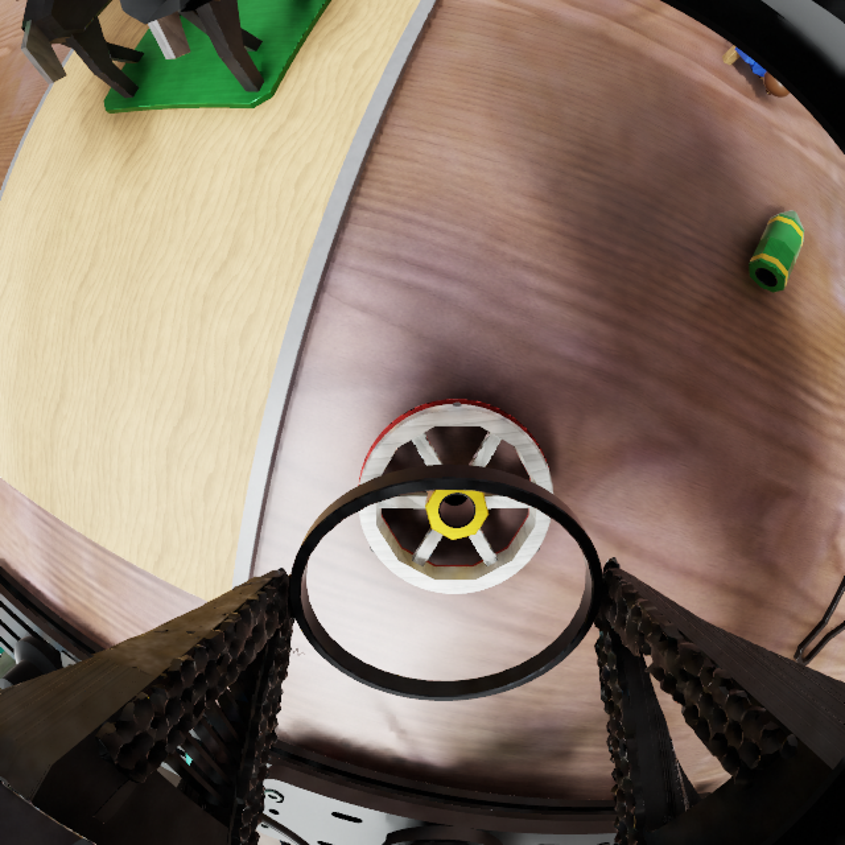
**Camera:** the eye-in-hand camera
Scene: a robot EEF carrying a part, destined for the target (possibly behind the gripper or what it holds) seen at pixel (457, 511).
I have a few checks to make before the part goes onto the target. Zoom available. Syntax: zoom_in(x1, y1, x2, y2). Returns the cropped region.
zoom_in(230, 375, 700, 845)
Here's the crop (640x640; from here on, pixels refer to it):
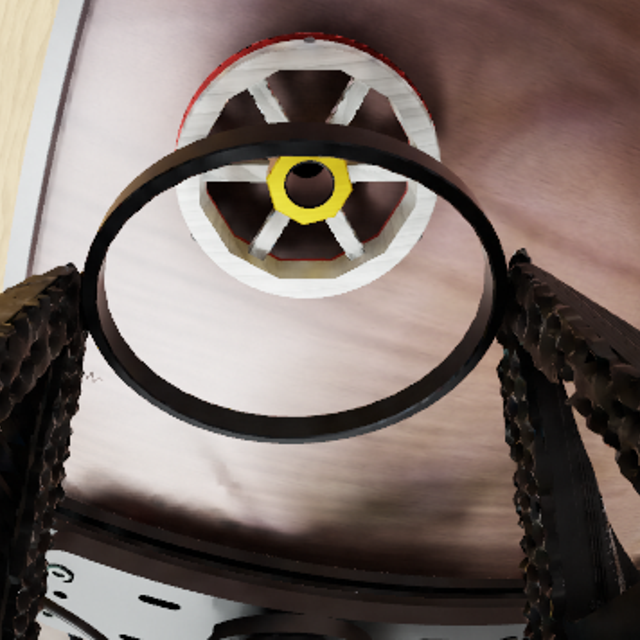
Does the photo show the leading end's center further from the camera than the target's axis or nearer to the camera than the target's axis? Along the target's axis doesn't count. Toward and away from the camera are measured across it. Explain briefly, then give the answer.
Leading end at (295, 306), target at (309, 185)
Gap along the axis ≈ 39.8 mm
Pushed straight on, it lands at (293, 225)
Its miss has a component of 38.6 px further from the camera
Scale that way ≈ 3.99 px/mm
Offset = 38.6 / 3.99 = 9.7 mm
So: Further
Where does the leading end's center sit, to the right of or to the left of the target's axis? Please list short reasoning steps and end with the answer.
Leading end at (295, 306), target at (309, 185)
Gap along the axis ≈ 39.8 mm
Pushed straight on, it lands at (293, 225)
Its miss has a component of 18.7 px to the left
Scale that way ≈ 4.26 px/mm
Offset = 18.7 / 4.26 = 4.4 mm
So: Left
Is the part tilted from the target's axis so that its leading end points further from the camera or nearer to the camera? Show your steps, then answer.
If it were straight, the part would be seen about 29° from end-on
It's seen about 44° from end-on
Its back end leans 44 - 29 = 15° further from the camera, so its leading end points nearer to the camera
So: Nearer
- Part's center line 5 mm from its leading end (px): (295, 326)
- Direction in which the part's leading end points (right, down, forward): [0.03, -0.34, 0.94]
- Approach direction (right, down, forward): [0.04, -0.09, 0.99]
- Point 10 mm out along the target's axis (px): (311, 199)
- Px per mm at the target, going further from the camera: 4.1
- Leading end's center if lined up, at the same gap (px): (318, 255)
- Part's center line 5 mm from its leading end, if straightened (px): (295, 320)
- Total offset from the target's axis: 10.6 mm
